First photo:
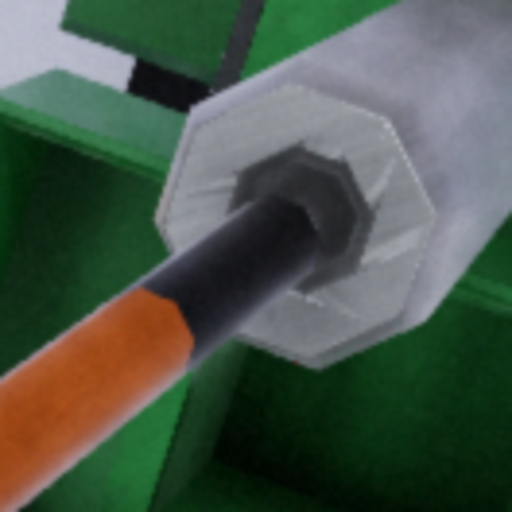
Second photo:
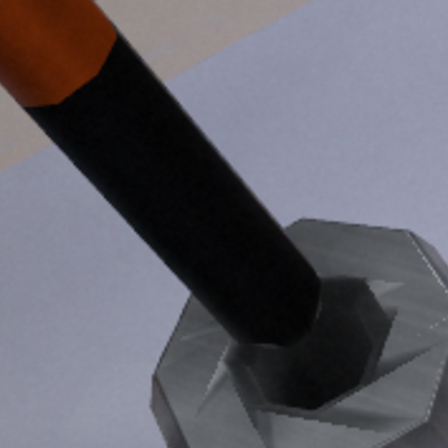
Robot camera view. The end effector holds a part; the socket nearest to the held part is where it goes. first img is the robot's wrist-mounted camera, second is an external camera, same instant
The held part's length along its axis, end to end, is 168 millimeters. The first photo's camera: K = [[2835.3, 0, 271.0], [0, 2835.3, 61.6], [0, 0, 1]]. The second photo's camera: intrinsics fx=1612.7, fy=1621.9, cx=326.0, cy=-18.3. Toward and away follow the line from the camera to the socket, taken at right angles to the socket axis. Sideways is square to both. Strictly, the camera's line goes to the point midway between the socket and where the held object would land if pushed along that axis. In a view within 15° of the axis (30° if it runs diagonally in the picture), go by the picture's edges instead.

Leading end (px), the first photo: (290, 228)
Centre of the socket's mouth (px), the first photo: (298, 221)
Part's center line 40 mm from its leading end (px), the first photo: (69, 397)
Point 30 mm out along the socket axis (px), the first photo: (215, 288)
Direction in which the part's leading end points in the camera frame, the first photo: [0.38, -0.23, 0.90]
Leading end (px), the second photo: (293, 322)
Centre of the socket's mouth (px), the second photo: (306, 341)
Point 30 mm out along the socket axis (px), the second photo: (162, 44)
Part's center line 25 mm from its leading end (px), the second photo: (89, 89)
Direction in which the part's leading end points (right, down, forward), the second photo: [0.48, 0.68, 0.55]
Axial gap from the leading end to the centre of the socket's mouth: 2.4 mm
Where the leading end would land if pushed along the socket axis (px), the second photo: (302, 342)
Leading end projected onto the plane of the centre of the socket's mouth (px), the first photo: (296, 224)
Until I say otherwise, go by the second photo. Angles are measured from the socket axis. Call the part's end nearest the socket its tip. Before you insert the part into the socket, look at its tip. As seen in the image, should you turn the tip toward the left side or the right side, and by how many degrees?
The left side, 11 degrees
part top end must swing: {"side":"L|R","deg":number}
{"side":"R","deg":11}
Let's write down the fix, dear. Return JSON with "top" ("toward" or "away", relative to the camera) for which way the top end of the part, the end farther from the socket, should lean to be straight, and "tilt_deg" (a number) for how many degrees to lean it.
{"top": "toward", "tilt_deg": 7}
